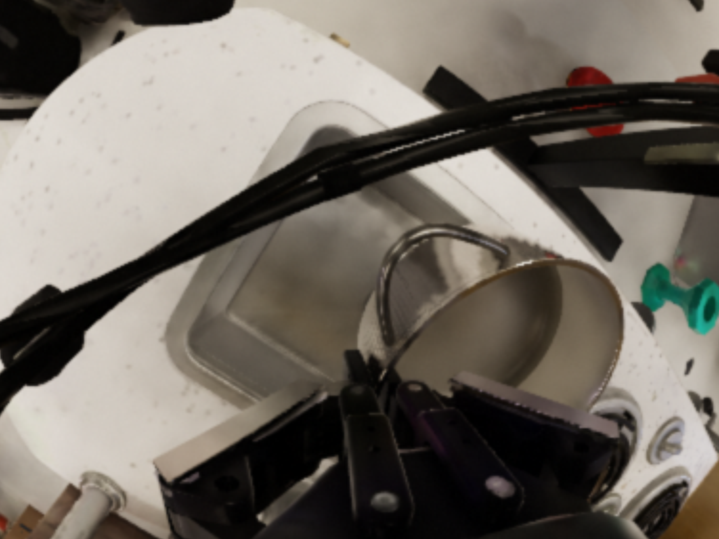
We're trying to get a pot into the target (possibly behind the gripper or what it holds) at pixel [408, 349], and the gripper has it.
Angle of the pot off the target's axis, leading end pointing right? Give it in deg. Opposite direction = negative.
-6

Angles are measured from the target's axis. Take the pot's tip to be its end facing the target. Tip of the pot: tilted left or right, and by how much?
Left by 6°

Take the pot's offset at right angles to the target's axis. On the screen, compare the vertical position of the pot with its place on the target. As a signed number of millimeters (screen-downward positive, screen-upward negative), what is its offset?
-22.0 mm

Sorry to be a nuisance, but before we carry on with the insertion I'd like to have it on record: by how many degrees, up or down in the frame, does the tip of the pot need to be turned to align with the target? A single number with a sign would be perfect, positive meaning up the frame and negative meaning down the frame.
-14°
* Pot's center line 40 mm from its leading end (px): (491, 368)
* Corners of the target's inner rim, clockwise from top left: (323, 115), (592, 340), (447, 503), (176, 350)
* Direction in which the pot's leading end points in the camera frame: [-0.02, -0.50, 0.87]
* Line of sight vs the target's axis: 26°
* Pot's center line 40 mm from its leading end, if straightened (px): (489, 350)
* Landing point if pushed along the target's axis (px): (451, 314)
